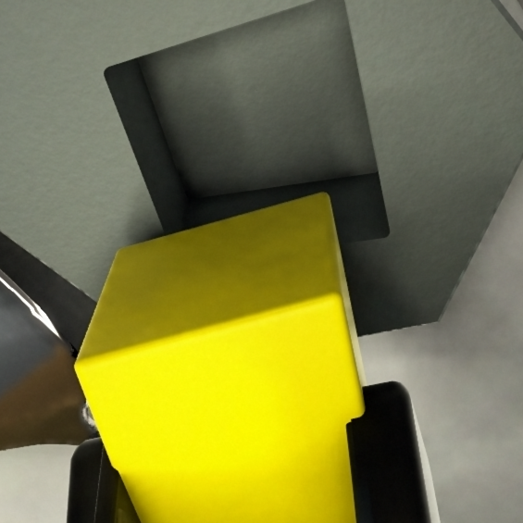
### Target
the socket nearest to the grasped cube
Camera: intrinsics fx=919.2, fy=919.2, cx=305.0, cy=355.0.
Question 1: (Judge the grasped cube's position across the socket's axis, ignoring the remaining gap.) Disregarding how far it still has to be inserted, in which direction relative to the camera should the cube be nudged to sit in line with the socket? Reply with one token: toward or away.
toward

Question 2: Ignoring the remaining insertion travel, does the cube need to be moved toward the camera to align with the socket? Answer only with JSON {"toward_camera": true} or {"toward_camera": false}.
{"toward_camera": true}

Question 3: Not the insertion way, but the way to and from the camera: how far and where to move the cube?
21.5 mm closer to the camera

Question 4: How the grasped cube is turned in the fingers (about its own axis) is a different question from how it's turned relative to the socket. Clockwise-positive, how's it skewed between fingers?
+2.6°

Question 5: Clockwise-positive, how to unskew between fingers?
-2.6°

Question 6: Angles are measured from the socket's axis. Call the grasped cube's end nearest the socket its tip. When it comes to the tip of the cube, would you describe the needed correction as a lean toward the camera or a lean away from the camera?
Toward

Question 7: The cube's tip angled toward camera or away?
away

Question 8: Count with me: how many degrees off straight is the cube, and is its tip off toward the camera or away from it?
9.9 degrees, away from the camera.

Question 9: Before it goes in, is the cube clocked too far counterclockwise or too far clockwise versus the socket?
clockwise

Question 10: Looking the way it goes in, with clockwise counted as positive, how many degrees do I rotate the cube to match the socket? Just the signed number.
-1.6

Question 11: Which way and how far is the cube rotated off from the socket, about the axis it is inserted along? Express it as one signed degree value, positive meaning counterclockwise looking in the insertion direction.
-1.6°
